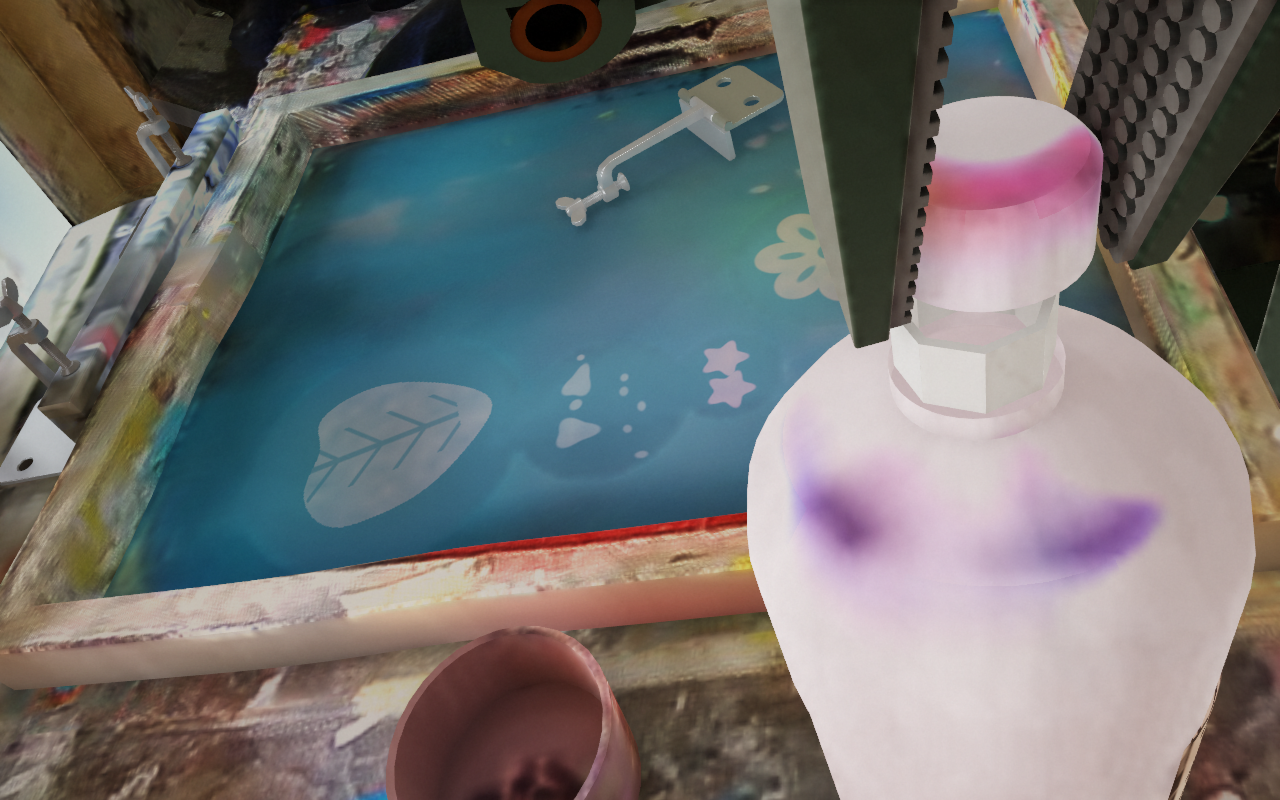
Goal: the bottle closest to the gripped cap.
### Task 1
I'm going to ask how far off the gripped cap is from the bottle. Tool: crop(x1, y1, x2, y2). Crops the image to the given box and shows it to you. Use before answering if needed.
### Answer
crop(800, 110, 1200, 510)
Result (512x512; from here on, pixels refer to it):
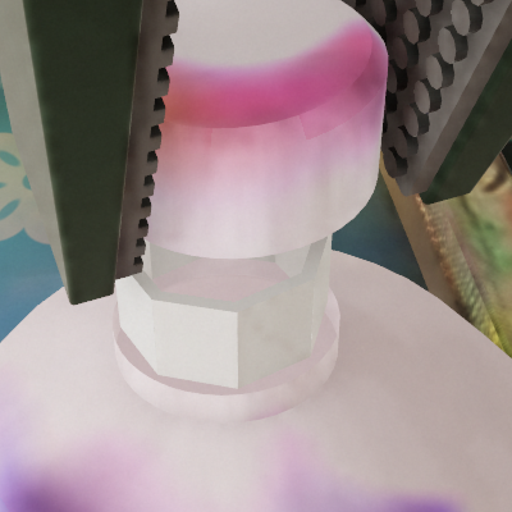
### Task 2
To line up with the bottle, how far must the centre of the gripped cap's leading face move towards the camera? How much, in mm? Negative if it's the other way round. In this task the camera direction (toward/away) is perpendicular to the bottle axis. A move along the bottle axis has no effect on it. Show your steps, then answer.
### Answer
Bottom at (236, 172), bottle at (220, 236)
Gap along the axis ≈ 3.8 mm
Pushed straight on, it lands at (236, 198)
Its miss has a component of 36.7 px farther from the camera
Scale that way ≈ 6.31 px/mm
Offset = 36.7 / 6.31 = 5.8 mm
So: 5.8
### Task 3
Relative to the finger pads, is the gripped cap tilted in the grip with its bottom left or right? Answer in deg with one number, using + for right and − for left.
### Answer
0
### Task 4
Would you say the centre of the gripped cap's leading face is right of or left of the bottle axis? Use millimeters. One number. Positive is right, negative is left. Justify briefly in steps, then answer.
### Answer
Bottom at (236, 172), bottle at (220, 236)
Gap along the axis ≈ 3.8 mm
Pushed straight on, it lands at (236, 198)
Its miss has a component of 16.6 px right
Scale that way ≈ 9.75 px/mm
Offset = 16.6 / 9.75 = 1.7 mm
So: 1.7
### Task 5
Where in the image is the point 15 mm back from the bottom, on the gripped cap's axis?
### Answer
(235, 57)
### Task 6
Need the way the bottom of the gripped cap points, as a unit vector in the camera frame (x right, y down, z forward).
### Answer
[0.26, 0.65, 0.72]
